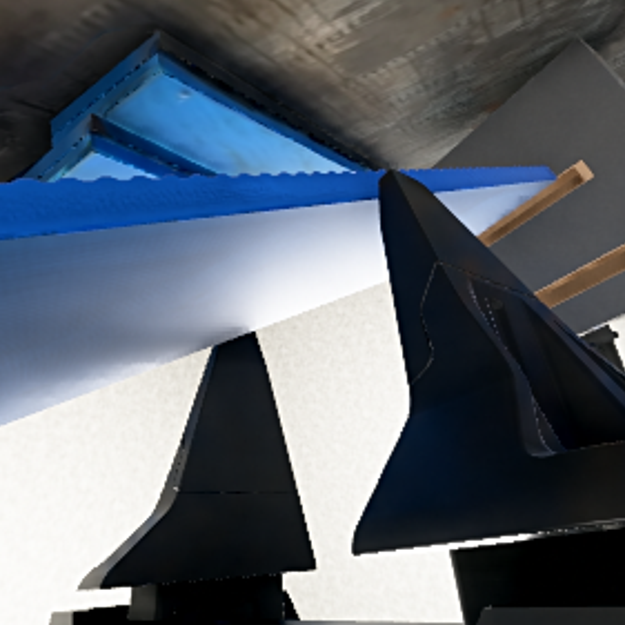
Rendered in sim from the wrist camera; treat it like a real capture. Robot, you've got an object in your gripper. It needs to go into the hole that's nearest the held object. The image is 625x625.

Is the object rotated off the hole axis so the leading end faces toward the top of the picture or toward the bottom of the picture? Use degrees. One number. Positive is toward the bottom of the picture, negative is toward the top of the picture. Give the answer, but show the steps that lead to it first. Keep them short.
Leading end at [492, 216]
50 mm back along its center line: [444, 228]
If it were straight, that would be at [433, 210]
The difference has a component of 16.7 px toward the bottom of the picture
At about 2.41 px/mm, that's 16.7 / 2.41 = 6.9 mm
Its tail end leans asin(6.9 / 50) = 8° that way, so its leading end points toward the top of the picture
=> -8
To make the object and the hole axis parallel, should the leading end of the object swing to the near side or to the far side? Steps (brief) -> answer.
Leading end at [492, 216]
50 mm back along its center line: [444, 228]
If it were straight, that would be at [433, 210]
The difference has a component of 12.9 px to the near side
At about 2.08 px/mm, that's 12.9 / 2.08 = 6.2 mm
Its tail end leans asin(6.2 / 50) = 7° that way, so its leading end points to the far side
=> near side
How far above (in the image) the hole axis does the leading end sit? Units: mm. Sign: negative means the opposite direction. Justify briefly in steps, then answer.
Leading end at [492, 216], hole at [518, 215]
Gap along the axis ≈ 29.2 mm
Pushed straight in, it lands at [519, 218]
Its miss has a component of 3.7 px toward the bottom of the picture
Scale that way ≈ 1.89 px/mm
Offset = 3.7 / 1.89 = 2.0 mm
=> -2.0
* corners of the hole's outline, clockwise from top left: [464, 243], [574, 166], [585, 181], [471, 256]
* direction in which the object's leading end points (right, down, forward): [0.68, -0.15, 0.72]
